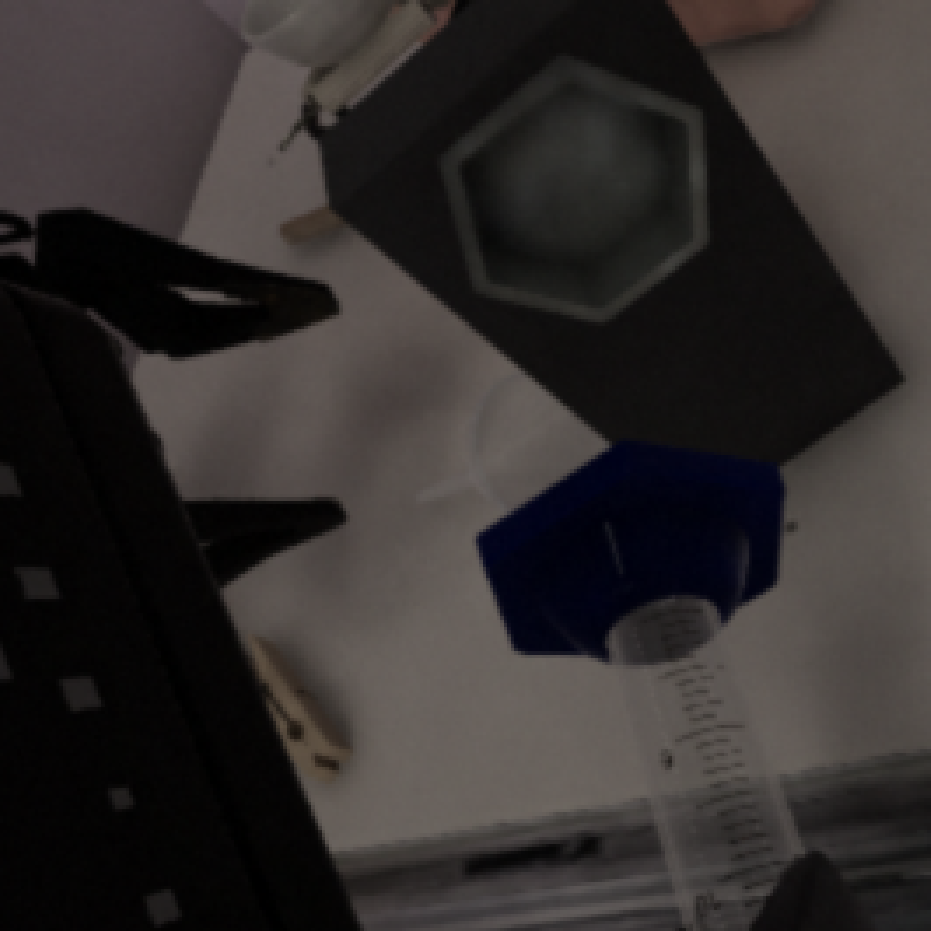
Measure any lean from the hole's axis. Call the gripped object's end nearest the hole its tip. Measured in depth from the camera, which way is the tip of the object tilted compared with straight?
Toward the camera

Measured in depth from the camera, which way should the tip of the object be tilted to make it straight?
Away from the camera

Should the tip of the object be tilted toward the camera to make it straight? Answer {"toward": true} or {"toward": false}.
{"toward": false}

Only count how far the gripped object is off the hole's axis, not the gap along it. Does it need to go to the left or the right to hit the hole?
right

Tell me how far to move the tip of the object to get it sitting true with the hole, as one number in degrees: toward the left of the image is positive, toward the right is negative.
3°
